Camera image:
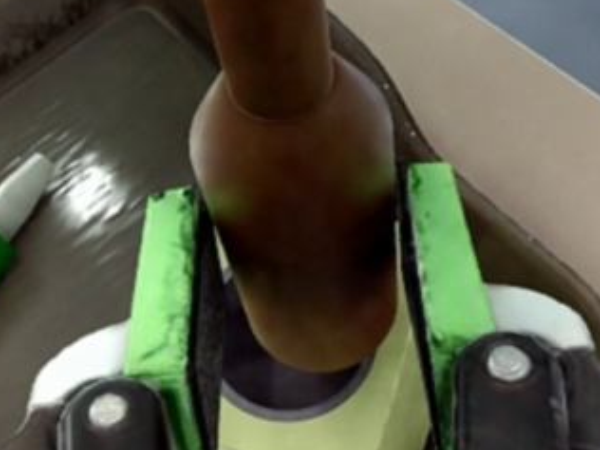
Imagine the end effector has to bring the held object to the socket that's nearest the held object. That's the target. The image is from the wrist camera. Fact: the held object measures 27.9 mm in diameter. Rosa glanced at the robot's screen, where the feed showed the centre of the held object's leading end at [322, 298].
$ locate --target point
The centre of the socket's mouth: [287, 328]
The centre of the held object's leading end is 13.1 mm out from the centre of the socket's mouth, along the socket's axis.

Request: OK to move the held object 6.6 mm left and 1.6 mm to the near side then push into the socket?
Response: No. Tilt the held object's tail end 5 degrees right and 4 degrees to the near side, pivoting on its leading end. Then make that move, and slide it straight in.
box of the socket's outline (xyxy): [207, 253, 367, 410]
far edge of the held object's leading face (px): [320, 230]
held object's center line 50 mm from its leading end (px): [296, 162]
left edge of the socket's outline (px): [207, 331]
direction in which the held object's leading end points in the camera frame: [0.08, 0.55, 0.83]
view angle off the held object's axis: 23 degrees
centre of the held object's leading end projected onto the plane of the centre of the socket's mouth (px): [321, 319]
